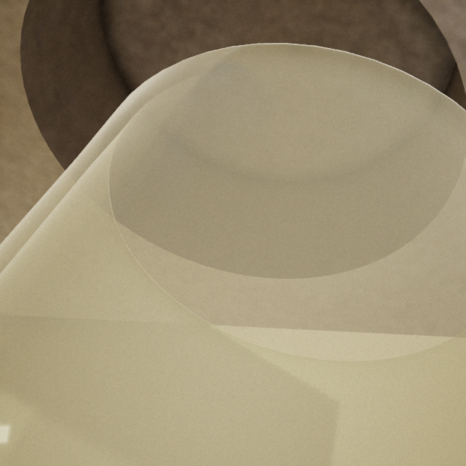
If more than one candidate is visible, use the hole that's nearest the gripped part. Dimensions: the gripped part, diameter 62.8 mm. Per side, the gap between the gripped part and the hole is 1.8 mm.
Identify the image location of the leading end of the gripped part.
(290, 246)
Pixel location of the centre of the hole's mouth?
(227, 150)
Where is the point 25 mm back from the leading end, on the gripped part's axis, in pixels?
(243, 397)
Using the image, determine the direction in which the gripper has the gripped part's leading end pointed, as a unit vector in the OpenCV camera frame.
[0.30, -0.69, 0.66]
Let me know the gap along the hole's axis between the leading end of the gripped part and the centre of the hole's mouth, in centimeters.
0.95 cm
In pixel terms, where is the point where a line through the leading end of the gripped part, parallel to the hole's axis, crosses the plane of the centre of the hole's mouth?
(301, 201)
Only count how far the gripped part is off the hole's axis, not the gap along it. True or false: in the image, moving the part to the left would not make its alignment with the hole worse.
True
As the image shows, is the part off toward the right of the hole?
Yes
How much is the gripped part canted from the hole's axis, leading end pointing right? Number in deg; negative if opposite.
3
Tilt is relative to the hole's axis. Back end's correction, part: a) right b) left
a
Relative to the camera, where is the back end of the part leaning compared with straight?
Toward the camera
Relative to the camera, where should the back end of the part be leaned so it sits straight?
Away from the camera
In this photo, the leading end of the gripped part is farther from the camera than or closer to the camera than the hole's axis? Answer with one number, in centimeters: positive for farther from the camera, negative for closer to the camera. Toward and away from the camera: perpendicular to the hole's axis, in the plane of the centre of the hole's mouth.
0.59
